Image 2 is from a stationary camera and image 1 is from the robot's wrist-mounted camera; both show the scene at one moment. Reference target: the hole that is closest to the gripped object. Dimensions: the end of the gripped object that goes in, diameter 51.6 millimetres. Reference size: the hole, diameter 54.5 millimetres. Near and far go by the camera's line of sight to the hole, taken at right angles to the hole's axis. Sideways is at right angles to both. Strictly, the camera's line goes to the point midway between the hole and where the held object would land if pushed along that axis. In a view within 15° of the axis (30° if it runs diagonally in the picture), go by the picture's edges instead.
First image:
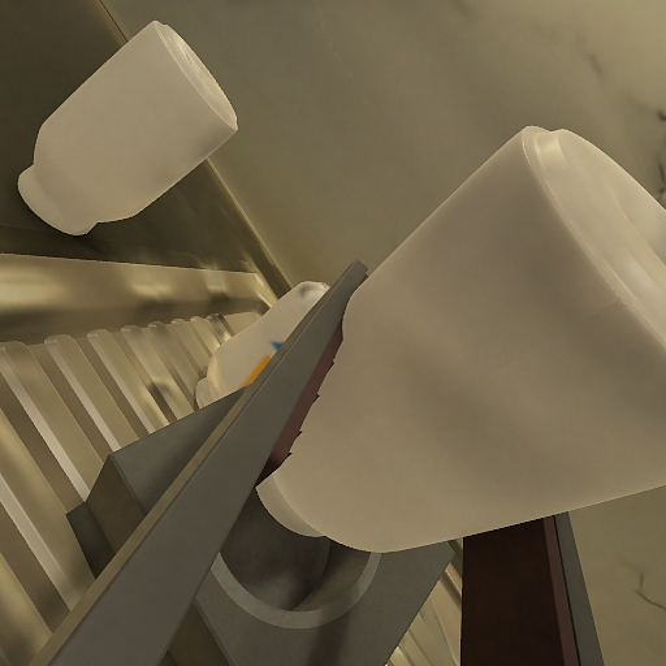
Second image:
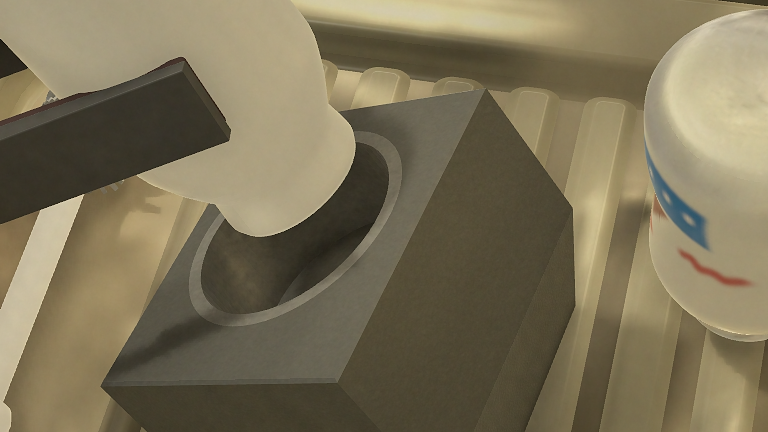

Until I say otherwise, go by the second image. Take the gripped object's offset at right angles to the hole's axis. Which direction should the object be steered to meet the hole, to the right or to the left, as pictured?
It should be steered to the left.
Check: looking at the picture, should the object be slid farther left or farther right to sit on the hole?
Farther left
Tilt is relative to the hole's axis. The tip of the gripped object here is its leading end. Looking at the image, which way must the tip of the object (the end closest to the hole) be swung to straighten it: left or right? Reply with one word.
left
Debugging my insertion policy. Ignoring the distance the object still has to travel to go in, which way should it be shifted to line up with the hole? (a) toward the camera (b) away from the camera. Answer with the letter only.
a
